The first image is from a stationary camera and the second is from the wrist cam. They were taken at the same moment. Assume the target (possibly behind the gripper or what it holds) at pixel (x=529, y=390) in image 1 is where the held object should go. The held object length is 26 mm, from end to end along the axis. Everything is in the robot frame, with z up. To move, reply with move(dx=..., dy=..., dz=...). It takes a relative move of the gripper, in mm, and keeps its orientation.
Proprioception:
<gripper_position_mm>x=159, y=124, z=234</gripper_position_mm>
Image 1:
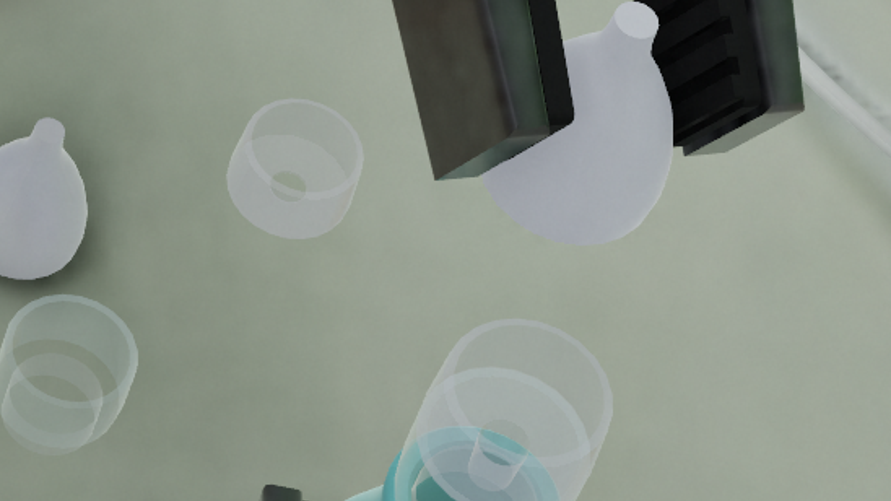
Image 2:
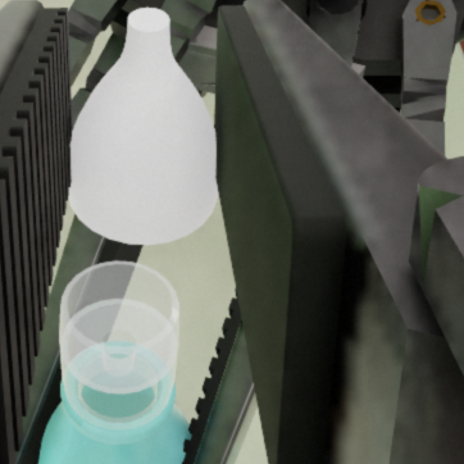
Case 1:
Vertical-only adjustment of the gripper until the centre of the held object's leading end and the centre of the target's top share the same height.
move(dx=0, dy=0, dz=-33)
